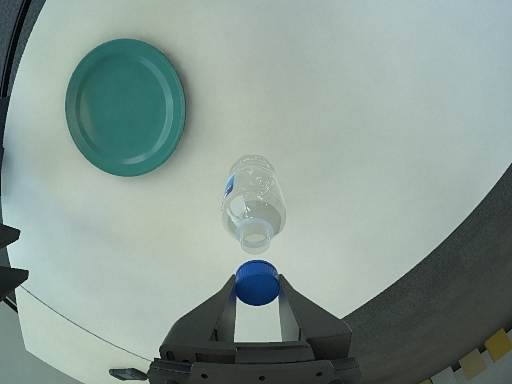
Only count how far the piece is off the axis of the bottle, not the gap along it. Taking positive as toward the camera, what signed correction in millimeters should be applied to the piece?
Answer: +3.2 mm

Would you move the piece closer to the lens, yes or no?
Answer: Yes

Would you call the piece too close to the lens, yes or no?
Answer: No

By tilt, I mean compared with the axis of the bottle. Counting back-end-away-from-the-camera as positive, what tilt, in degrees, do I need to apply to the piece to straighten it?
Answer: 12.4 degrees
